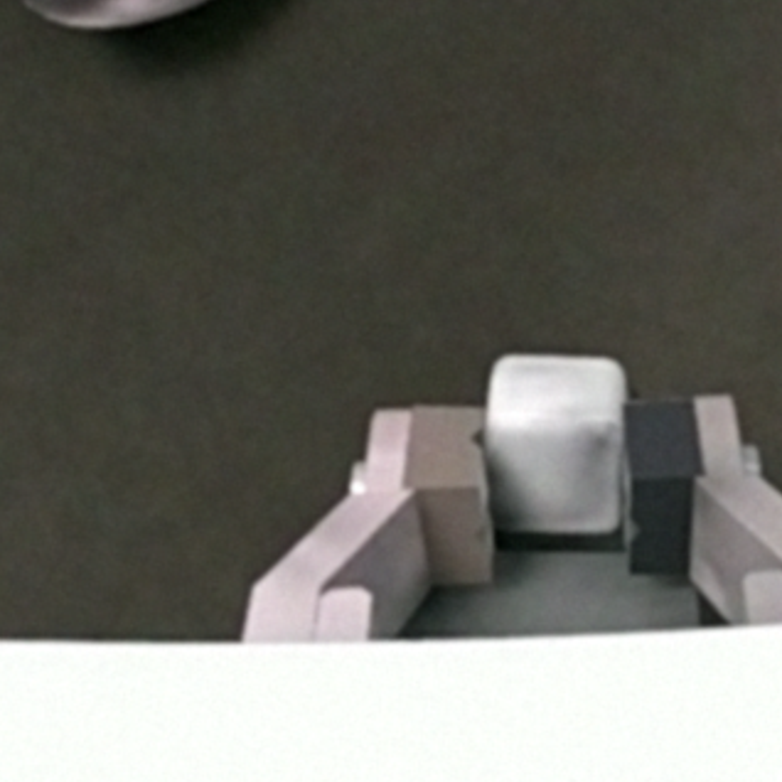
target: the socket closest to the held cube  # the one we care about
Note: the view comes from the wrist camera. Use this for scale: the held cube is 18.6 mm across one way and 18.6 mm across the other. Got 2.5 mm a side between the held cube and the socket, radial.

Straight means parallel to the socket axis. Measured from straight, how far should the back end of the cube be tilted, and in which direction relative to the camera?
10.2°, toward the camera
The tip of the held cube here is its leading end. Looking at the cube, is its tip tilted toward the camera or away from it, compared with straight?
toward
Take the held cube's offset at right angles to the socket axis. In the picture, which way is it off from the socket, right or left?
left
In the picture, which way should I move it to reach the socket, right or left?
right
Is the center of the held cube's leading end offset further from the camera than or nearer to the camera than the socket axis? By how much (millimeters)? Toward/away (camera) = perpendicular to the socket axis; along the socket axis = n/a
4.4 mm nearer
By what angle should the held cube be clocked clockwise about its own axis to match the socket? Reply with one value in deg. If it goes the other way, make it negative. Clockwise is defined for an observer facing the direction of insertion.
-1.6
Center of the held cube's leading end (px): (554, 498)
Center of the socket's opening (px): (566, 493)
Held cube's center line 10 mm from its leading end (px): (556, 439)
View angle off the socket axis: 45.4°
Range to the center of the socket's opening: 18.5 cm
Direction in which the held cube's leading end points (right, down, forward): [-0.04, 0.88, 0.48]
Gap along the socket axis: 3.2 mm
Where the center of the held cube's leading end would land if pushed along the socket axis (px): (553, 514)
